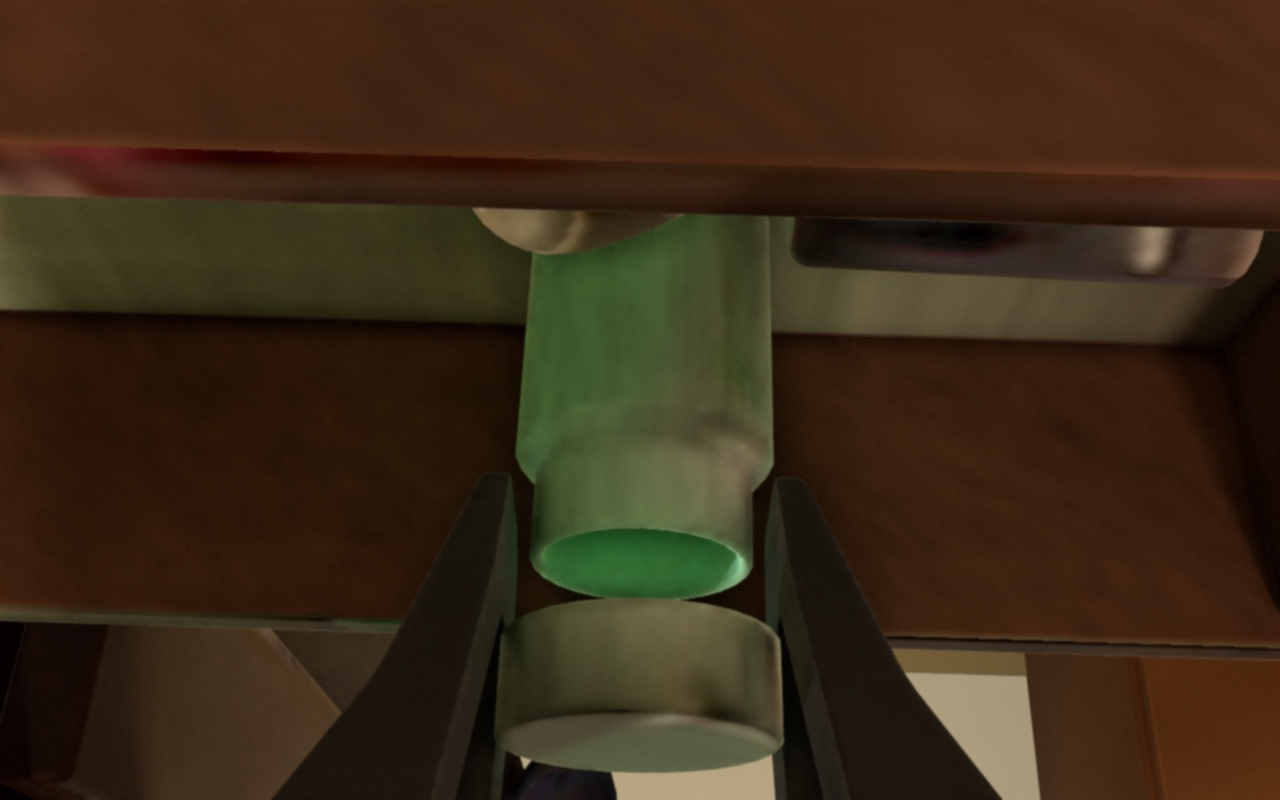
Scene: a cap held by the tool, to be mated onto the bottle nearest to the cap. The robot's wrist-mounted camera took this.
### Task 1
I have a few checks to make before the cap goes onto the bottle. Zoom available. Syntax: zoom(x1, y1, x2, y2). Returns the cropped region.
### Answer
zoom(370, 340, 830, 800)
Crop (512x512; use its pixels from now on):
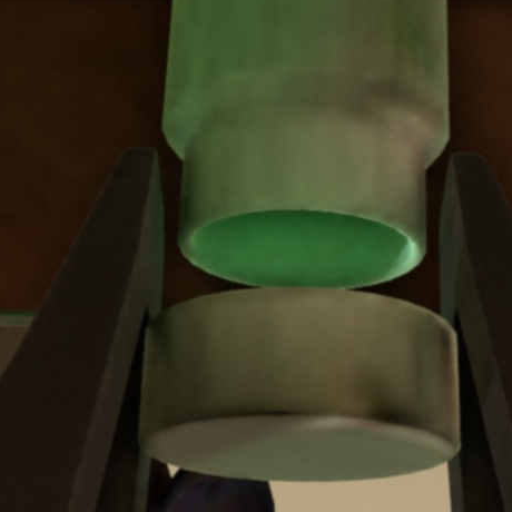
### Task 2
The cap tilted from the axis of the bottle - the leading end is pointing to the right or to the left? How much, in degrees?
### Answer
Left, 1 degree
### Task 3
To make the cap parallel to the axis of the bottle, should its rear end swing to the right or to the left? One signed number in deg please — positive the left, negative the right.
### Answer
1
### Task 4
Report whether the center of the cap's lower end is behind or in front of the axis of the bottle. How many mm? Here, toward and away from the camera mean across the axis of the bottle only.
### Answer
In front, 2.9 mm
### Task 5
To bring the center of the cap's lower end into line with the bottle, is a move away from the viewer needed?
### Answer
Yes
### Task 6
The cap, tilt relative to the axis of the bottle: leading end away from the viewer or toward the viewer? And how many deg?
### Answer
0 degrees
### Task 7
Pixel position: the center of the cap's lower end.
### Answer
(301, 334)
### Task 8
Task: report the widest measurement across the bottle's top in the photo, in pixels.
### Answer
250 px
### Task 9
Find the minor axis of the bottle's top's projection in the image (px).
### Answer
86 px
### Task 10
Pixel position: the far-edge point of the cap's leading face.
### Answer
(299, 375)
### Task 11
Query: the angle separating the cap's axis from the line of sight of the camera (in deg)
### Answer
73 degrees
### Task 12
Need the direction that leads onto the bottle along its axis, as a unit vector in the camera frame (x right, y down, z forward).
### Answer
[0.03, -0.89, 0.46]
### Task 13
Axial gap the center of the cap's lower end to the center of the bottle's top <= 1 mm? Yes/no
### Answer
No
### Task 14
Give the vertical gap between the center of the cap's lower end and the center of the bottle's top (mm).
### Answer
9.3 mm
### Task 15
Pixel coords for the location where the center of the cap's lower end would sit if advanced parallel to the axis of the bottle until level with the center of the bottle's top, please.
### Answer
(303, 242)
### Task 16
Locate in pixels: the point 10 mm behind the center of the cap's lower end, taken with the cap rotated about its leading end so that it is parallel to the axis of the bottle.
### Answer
(297, 440)
